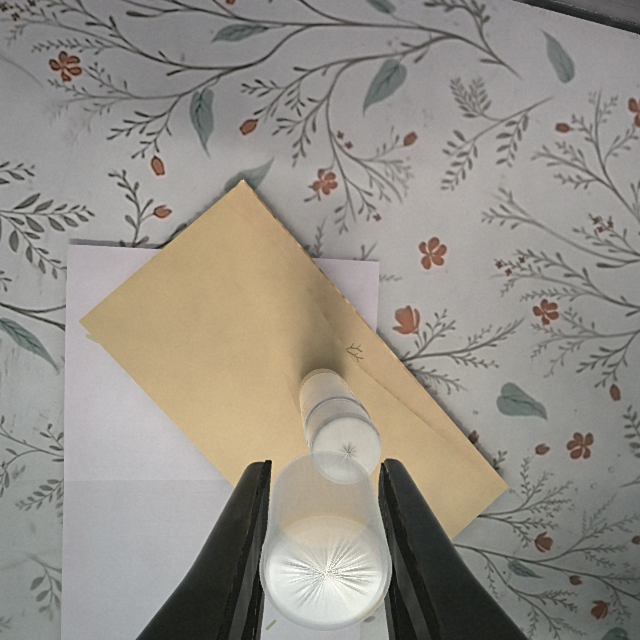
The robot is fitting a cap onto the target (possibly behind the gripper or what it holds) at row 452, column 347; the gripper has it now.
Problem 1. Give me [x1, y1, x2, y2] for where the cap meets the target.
[170, 360, 450, 640]
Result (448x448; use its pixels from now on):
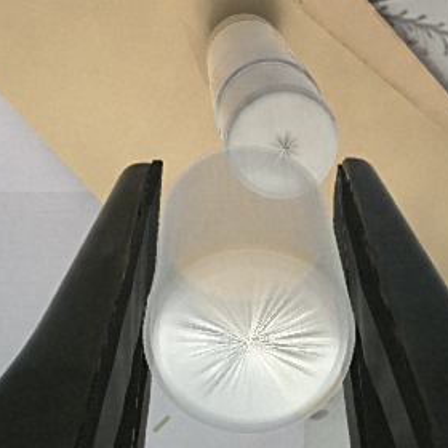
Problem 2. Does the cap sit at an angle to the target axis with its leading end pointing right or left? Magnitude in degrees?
5 degrees right
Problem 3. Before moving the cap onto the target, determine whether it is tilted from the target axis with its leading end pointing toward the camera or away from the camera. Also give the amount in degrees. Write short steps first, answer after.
If it were straight, the cap would be seen about 26° from end-on
It's seen about 31° from end-on
Its tail end leans 31 - 26 = 5° away from the camera, so its leading end points toward the camera
Answer: 5 degrees toward
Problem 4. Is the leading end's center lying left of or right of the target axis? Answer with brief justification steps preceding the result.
Leading end at (245, 225), target at (284, 147)
Gap along the axis ≈ 29.8 mm
Pushed straight on, it lands at (231, 155)
Its miss has a component of 52.8 px left
Scale that way ≈ 5.1 px/mm
Offset = 52.8 / 5.1 = 10.4 mm
Answer: Left
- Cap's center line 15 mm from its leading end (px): (247, 287)
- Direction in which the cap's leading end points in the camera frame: [-0.01, -0.14, 0.99]
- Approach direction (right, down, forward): [-0.08, -0.04, 1.00]
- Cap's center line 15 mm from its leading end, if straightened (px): (255, 277)
